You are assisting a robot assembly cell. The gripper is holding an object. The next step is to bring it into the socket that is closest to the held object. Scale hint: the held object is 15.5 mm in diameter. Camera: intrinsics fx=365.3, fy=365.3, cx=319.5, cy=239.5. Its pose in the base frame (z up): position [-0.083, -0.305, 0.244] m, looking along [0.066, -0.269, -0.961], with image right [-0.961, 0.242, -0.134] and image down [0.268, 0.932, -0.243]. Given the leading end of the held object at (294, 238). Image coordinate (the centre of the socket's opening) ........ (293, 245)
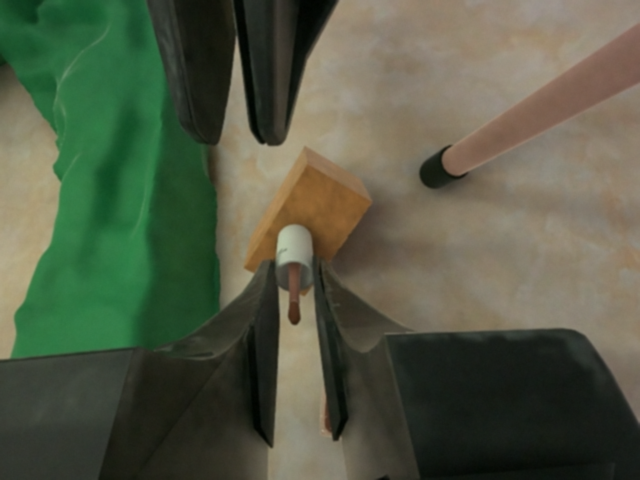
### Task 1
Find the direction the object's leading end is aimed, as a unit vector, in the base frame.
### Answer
[-0.01, -0.69, -0.72]

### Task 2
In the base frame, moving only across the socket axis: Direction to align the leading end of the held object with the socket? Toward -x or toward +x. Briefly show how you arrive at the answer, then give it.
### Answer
Move to the right ≈ -0.4 mm, along [-0.96, 0.21, -0.20]
Move away from the viewer ≈ 4.6 mm, along [0.29, 0.70, -0.66]
x: -0.4 × -0.96 + 4.6 × 0.29 = 1.7 mm
Answer: +x

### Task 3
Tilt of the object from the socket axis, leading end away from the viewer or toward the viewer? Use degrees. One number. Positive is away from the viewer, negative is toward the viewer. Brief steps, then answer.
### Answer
If it were straight, the object would be seen about 27° from end-on
It's seen about 28° from end-on
Its back end leans 28 - 27 = 1° away from the viewer, so its leading end points toward the viewer
Answer: -1

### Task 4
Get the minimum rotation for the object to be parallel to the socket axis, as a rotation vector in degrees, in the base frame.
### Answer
[0, -1, 1]

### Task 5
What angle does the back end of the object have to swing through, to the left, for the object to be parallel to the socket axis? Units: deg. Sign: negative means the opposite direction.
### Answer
-1

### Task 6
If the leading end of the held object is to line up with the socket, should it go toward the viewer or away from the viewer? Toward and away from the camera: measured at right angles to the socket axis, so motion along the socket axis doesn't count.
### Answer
away

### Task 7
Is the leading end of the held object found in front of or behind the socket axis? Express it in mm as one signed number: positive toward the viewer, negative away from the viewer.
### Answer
+4.6

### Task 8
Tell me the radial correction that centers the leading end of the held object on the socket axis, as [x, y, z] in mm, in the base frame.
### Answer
[1.7, 3.1, -2.9]

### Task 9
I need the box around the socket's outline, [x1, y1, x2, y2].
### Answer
[275, 228, 312, 261]

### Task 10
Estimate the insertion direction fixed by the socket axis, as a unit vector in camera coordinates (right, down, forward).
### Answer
[-0.07, -0.46, 0.88]

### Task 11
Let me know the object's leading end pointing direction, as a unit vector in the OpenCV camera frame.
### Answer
[-0.06, -0.47, 0.88]

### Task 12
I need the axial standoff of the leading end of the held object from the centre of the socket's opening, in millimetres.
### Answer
2.2

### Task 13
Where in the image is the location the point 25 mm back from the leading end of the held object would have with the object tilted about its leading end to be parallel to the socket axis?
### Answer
(295, 267)

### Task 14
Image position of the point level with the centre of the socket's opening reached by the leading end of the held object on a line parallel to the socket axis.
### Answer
(294, 236)

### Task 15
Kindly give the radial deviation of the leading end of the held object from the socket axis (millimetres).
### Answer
4.6

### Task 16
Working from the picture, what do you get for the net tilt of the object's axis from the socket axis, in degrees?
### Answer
1
